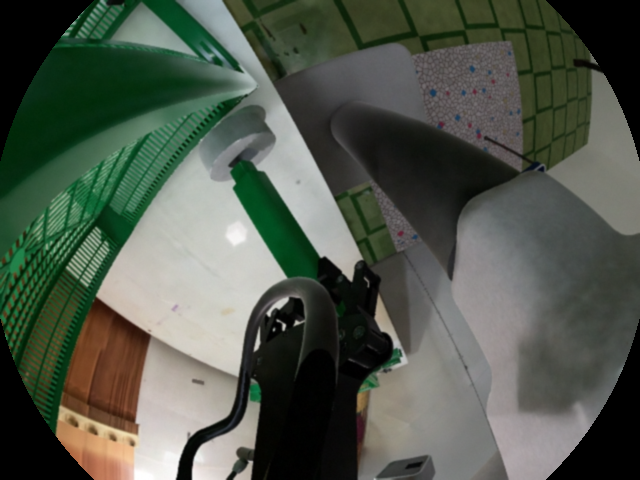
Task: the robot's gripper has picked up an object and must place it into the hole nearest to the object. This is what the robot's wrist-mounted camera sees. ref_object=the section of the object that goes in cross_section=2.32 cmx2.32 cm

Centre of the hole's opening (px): (243,158)
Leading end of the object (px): (241,166)
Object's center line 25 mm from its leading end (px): (256,191)
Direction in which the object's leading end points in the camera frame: [-0.55, -0.84, 0.03]
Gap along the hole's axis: 8 mm
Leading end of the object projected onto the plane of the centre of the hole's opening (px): (236,159)
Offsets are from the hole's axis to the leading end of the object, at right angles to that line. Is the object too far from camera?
No
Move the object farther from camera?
Yes
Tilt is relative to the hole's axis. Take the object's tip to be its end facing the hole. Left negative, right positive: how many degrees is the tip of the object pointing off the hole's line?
1.5°
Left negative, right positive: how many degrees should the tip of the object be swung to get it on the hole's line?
-1.5°
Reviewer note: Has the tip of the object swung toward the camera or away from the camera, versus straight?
The tip has swung 5.0° away from the camera.
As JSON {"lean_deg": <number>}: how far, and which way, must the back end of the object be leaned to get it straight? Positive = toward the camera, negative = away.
{"lean_deg": -5.0}
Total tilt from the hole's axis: 5.3 degrees
